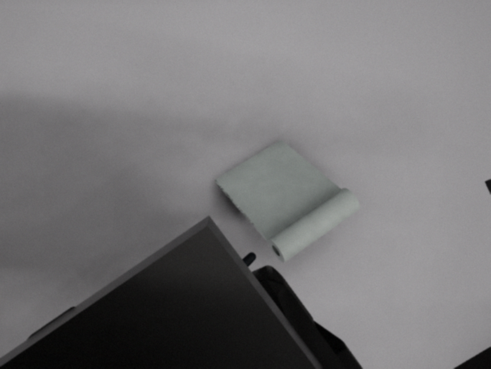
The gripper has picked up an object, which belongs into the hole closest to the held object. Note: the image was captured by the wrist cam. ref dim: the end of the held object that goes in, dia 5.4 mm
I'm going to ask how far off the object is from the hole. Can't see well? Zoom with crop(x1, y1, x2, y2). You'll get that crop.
crop(210, 200, 310, 300)
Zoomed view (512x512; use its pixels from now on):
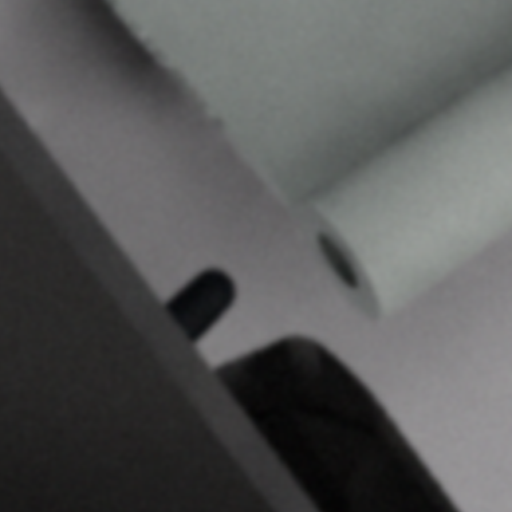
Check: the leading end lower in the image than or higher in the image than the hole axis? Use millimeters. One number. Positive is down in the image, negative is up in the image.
-4.3
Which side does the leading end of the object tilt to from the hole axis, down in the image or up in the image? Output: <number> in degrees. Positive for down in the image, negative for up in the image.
-9
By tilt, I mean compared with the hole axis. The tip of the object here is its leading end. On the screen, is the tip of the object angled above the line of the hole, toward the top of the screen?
Yes
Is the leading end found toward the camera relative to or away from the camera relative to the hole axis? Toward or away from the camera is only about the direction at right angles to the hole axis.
toward
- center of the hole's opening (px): [337, 260]
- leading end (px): [228, 276]
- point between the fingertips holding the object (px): [91, 414]
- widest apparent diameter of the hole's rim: 66 px
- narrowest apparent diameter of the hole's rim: 16 px
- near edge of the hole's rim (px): [344, 256]
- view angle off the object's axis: 80 deg
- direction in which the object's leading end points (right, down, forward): [0.72, -0.64, 0.27]
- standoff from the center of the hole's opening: 10.3 mm
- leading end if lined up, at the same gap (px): [247, 322]
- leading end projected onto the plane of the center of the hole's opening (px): [320, 214]
